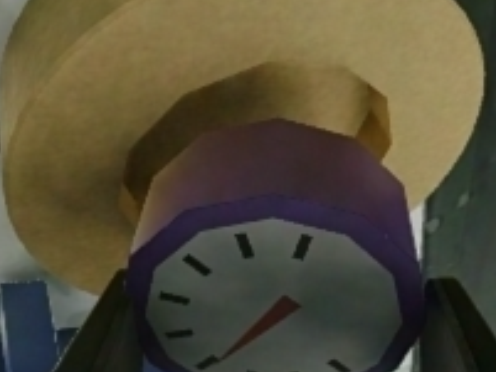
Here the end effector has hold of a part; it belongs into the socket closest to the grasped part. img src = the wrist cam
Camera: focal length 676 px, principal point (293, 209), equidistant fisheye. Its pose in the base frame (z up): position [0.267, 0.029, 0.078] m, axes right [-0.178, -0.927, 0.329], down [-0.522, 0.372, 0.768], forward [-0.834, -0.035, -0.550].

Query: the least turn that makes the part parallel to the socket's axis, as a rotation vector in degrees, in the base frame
[16, -21, 0]
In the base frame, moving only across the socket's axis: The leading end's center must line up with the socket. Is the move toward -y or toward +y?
-y
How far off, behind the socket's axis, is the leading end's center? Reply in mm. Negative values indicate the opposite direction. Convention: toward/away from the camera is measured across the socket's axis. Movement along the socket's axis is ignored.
1.6
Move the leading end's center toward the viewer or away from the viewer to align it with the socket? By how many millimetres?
1.6 mm toward
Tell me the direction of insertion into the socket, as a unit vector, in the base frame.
[0.00, 0.00, -1.00]
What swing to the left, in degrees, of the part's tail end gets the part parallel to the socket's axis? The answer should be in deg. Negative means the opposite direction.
-15
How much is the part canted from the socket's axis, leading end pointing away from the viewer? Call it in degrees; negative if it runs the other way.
21
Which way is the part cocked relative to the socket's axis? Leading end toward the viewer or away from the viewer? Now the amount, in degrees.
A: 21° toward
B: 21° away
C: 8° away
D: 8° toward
B
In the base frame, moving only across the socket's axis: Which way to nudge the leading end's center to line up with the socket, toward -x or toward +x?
+x
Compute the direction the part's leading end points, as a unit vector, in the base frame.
[-0.35, -0.27, -0.90]
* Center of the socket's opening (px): (261, 172)
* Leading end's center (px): (277, 236)
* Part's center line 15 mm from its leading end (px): (274, 297)
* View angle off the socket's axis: 53°
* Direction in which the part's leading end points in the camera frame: [0.01, -0.61, 0.80]
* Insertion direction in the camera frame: [-0.33, -0.77, 0.55]
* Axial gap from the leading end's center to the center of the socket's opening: 13.0 mm
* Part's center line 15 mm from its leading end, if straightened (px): (306, 309)
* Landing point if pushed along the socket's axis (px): (254, 180)
